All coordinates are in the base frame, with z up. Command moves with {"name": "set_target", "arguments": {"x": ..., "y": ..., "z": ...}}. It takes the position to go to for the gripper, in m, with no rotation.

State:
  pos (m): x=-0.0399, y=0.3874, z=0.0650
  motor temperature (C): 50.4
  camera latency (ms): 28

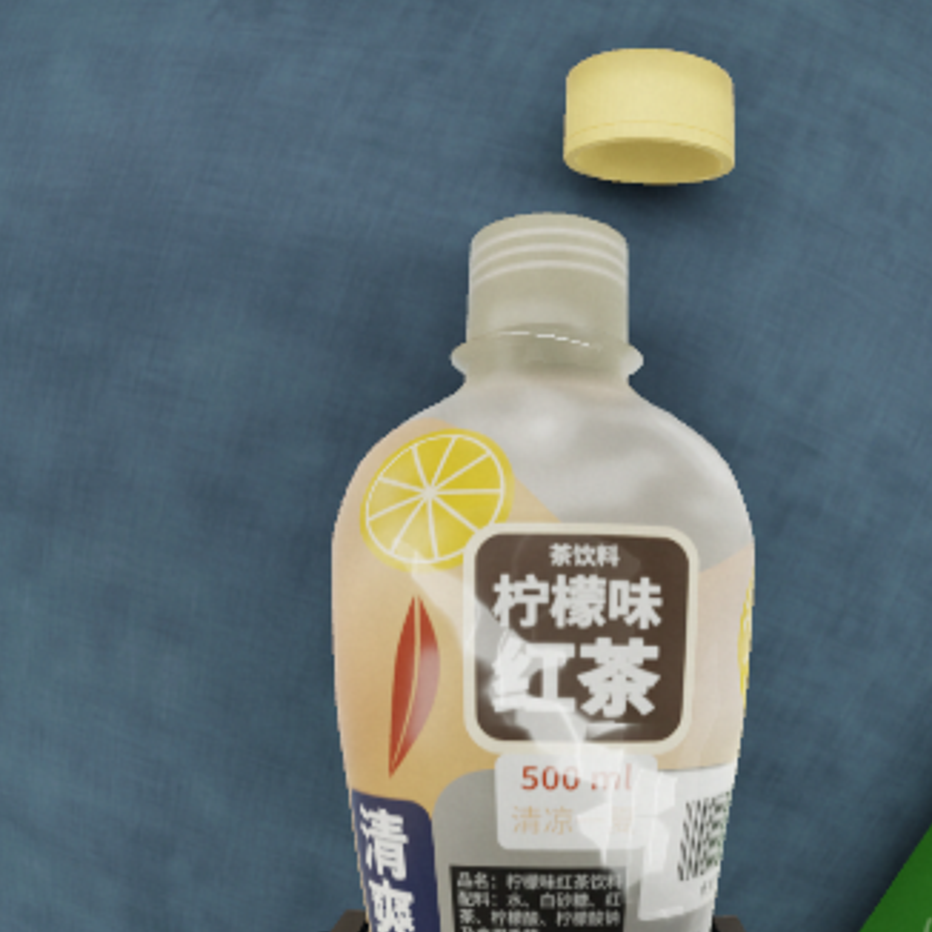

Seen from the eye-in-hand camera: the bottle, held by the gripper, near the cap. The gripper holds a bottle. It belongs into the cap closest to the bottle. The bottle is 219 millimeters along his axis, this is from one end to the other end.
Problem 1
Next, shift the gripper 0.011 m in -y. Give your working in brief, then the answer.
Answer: Now at x=-0.0399, y=0.3874, z=0.0650
Move by x=0.0000, y=-0.0110, z=0.0000
x: -0.0399 + 0.0000 = -0.0399
y: 0.3874 - 0.0110 = 0.3764
z: 0.0650 + 0.0000 = 0.0650
=> {"name": "set_target", "arguments": {"x": -0.0399, "y": 0.3764, "z": 0.0650}}
